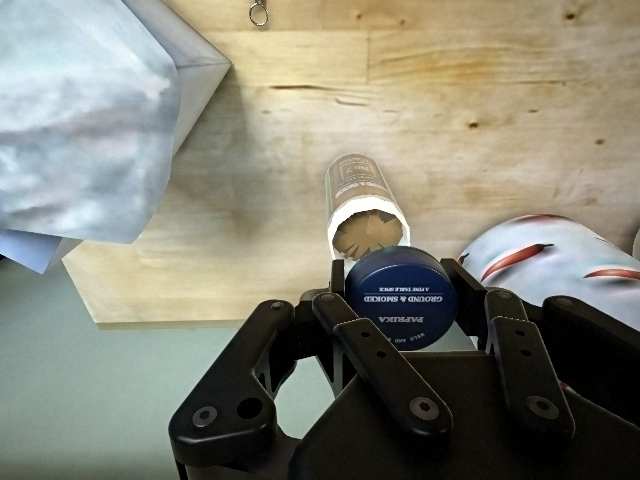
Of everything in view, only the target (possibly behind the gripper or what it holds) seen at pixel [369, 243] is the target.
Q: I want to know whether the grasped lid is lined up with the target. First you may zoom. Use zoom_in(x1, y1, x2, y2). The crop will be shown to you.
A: zoom_in(290, 170, 520, 400)
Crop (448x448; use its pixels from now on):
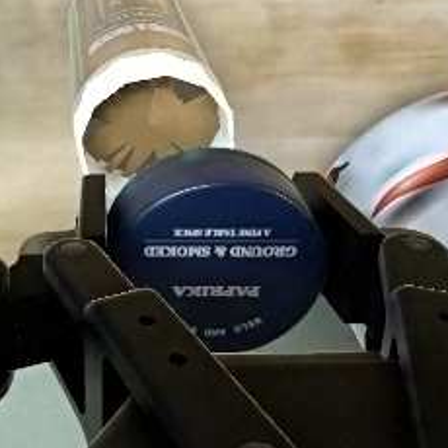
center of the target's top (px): x=155, y=143
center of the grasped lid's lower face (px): x=204, y=237
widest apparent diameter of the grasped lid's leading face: 206 px
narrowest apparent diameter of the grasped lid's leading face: 168 px
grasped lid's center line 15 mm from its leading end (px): x=216, y=274
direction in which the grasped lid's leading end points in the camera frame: [0.03, -0.42, 0.91]
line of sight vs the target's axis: 33 deg
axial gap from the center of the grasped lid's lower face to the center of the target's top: 29.0 mm
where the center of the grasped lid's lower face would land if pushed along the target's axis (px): x=183, y=173

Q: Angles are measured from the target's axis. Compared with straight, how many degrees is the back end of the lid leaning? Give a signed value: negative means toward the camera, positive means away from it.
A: -7°

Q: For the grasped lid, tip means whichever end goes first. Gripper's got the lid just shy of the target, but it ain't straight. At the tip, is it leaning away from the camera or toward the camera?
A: Away

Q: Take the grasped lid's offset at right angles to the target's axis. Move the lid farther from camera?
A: No
